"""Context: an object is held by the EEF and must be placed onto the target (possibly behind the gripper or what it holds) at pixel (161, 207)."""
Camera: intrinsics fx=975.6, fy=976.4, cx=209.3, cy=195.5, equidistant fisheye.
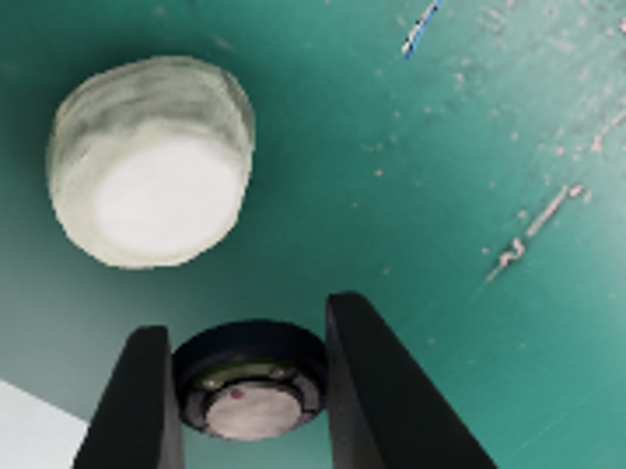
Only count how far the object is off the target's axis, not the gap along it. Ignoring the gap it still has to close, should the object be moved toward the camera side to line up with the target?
No
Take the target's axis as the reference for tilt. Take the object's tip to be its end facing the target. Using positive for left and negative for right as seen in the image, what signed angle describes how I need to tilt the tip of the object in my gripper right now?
9°
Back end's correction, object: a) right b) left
a
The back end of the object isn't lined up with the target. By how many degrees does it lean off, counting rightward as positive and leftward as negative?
-9°
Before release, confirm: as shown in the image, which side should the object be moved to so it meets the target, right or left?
Left
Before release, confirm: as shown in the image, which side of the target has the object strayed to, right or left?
Right
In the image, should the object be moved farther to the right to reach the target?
No
